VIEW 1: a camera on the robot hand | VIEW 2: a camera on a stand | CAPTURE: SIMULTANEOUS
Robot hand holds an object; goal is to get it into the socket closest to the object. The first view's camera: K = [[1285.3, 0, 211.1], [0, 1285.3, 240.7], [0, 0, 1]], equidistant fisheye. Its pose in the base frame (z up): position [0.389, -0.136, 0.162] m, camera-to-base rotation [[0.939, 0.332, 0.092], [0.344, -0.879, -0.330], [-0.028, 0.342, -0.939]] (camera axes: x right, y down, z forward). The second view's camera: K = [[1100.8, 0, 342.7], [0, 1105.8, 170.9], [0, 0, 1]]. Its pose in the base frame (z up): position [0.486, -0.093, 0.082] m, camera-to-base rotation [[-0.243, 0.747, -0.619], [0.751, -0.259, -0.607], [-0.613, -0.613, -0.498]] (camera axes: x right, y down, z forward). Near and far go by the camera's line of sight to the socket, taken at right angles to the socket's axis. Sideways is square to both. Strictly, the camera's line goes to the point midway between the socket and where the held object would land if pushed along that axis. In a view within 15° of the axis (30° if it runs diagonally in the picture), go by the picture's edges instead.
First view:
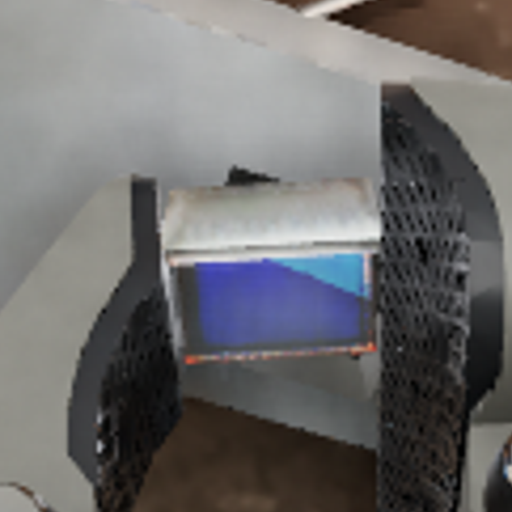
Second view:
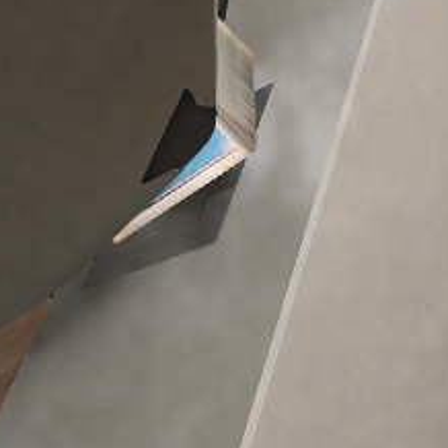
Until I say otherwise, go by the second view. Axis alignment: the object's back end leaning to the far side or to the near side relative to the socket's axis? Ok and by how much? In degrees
Near side, 1°
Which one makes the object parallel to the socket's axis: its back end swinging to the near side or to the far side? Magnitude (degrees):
Far side, 1°
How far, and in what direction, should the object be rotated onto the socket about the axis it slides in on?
22 degrees clockwise
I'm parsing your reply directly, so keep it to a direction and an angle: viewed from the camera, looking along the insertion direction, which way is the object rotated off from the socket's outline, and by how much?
counterclockwise 22°
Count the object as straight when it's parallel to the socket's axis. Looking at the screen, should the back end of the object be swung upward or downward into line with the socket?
downward
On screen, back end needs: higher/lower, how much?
Lower, 3°
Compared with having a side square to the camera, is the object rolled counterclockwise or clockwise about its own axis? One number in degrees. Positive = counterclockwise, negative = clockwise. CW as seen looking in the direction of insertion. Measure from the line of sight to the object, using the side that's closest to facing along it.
-24
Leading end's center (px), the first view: (275, 270)
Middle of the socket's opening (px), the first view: (303, 289)
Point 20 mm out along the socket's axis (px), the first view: (310, 367)
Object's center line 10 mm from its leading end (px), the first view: (276, 301)
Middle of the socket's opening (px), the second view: (178, 185)
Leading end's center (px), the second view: (187, 144)
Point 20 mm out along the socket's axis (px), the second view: (47, 70)
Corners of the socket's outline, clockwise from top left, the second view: (148, 140), (274, 81), (215, 242), (79, 291)
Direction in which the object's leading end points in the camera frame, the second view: [0.58, 0.64, 0.50]
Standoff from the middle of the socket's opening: 2.1 mm
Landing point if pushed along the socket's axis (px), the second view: (199, 155)
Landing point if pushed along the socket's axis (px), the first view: (275, 263)
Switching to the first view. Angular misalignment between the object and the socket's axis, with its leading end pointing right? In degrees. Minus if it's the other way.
0
